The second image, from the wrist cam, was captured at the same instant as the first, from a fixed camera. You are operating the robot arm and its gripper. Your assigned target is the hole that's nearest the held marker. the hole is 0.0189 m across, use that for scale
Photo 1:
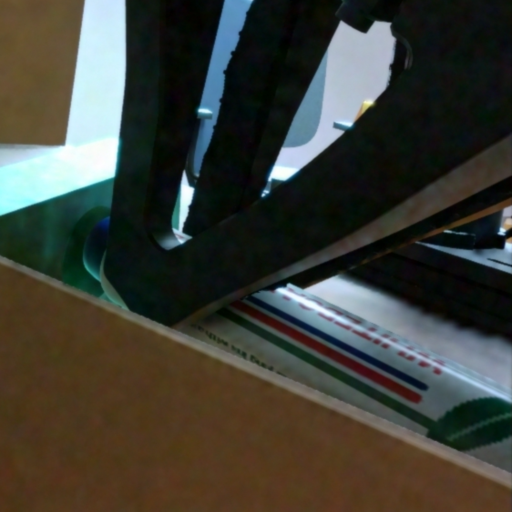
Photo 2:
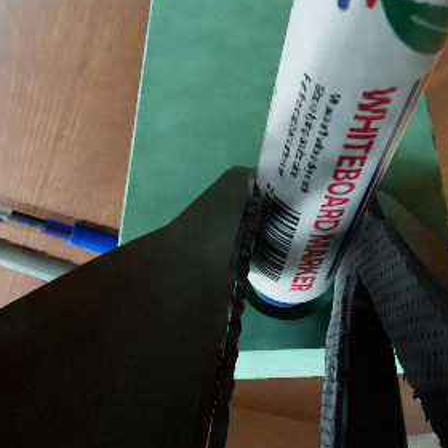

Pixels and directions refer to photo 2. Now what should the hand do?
Swing the held marker's tail end 13.0° left, pivoting on its leading end. Shift the held marker 1.4 mm right and 2.1 mm away from the camera. Then guide it straight in.
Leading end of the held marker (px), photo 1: (103, 244)
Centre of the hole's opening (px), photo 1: (93, 255)
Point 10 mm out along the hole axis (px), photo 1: (138, 269)
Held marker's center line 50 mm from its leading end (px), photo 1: (348, 376)
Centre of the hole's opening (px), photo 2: (288, 264)
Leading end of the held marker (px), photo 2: (282, 274)
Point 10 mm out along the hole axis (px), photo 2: (284, 243)
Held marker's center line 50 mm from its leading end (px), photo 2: (343, 97)
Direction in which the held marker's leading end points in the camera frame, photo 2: [-0.14, 0.65, 0.74]
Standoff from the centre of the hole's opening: 1.5 mm
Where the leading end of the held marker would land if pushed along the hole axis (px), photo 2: (283, 277)
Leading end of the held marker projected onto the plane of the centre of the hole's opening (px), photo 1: (97, 242)

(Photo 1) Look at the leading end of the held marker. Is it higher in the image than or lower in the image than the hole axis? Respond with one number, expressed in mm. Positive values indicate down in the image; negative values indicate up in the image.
-2.5

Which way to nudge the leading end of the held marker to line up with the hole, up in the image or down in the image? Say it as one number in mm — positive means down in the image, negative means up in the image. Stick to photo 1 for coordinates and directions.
2.5
